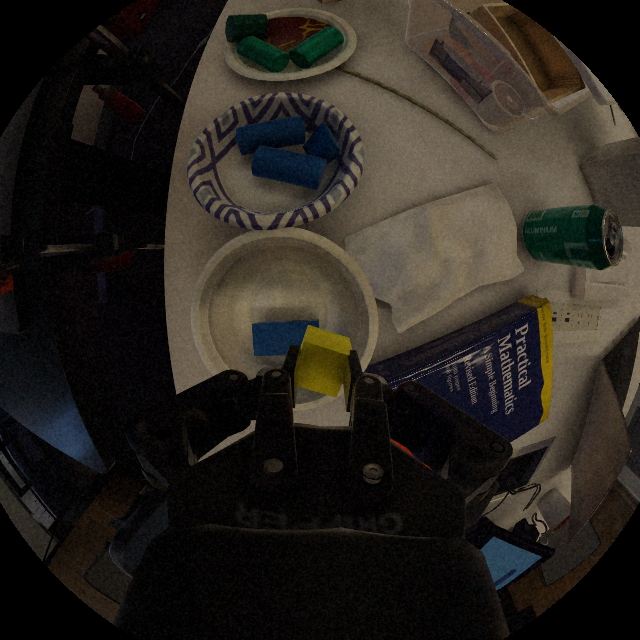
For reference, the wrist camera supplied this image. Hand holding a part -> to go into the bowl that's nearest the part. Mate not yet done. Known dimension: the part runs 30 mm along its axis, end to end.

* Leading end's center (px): (322, 350)
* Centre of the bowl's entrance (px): (279, 328)
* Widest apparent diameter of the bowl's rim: 172 px
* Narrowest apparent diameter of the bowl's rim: 164 px
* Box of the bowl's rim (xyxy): [199, 237, 368, 403]
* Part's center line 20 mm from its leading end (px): (321, 363)
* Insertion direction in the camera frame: [0.01, -0.25, 0.97]
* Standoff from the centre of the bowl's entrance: 23 mm
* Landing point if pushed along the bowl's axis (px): (322, 339)

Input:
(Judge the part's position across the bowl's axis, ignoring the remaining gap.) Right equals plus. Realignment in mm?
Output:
-34 mm

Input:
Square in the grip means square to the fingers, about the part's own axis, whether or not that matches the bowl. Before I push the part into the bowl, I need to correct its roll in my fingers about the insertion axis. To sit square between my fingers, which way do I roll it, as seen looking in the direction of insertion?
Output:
Counterclockwise

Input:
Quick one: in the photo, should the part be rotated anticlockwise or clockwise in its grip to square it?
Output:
It should be rotated anticlockwise in its grip.
